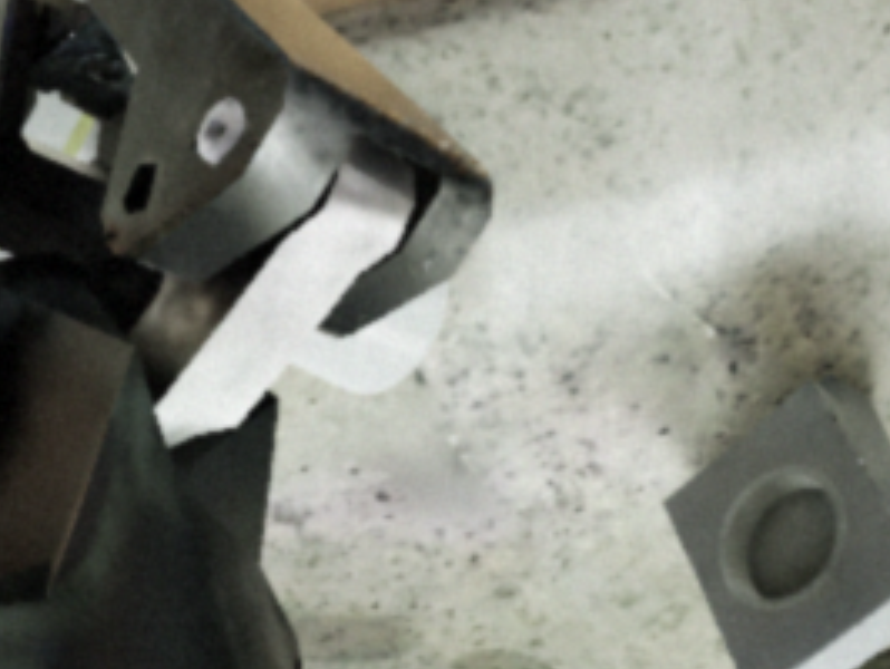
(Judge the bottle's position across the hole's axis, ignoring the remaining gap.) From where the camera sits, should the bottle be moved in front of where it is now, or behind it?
in front
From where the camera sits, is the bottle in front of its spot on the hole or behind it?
behind
